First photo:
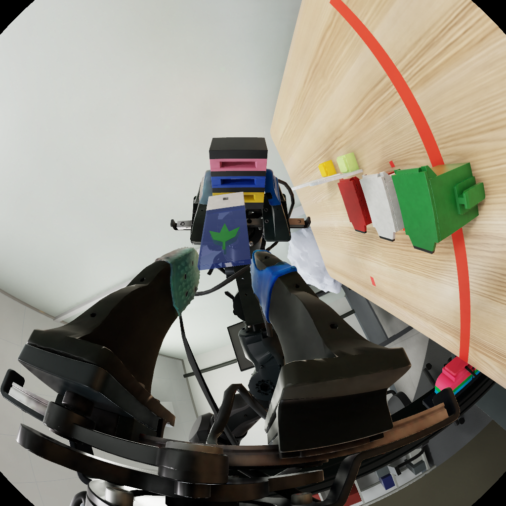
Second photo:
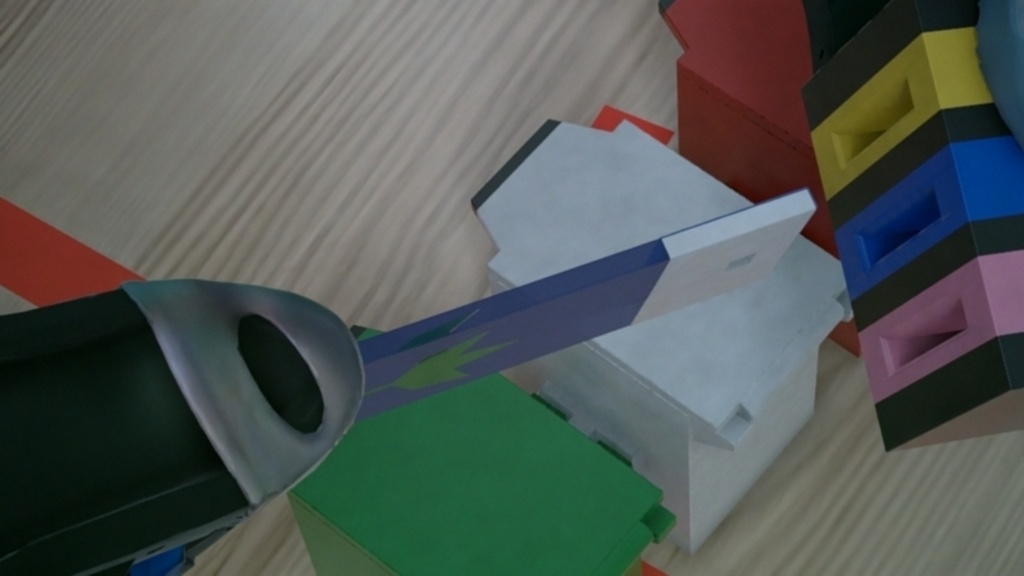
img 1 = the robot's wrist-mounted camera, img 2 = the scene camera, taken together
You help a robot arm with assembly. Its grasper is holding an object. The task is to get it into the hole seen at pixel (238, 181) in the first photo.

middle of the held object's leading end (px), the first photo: (226, 195)
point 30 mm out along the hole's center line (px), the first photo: (238, 204)
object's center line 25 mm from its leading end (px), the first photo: (225, 212)
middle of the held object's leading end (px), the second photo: (787, 233)
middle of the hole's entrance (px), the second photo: (897, 227)
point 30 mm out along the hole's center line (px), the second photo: (702, 255)
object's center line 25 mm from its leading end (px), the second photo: (624, 290)
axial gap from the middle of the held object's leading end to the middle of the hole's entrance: 21 mm
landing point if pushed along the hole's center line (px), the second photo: (923, 214)
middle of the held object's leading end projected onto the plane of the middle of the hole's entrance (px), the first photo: (227, 181)
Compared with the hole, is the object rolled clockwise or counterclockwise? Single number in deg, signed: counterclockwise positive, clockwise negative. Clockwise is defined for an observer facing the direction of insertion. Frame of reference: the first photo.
7
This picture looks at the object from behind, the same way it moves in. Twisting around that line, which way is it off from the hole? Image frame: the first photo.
Counterclockwise.
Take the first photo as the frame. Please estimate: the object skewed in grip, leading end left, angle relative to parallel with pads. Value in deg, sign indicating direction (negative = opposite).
3
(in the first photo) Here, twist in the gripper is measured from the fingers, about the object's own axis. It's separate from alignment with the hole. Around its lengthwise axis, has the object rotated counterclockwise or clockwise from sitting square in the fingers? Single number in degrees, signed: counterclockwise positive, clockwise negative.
7
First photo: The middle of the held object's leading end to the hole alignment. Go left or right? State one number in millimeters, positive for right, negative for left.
9
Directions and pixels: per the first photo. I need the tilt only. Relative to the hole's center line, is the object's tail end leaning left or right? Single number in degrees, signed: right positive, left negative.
1
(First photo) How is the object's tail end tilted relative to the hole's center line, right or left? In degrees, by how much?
1° right
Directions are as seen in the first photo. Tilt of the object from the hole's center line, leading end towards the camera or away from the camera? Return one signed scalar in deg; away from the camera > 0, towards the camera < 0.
10
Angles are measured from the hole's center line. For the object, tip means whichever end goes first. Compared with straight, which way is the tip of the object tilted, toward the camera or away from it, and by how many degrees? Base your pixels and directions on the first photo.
Away from the camera, 10°
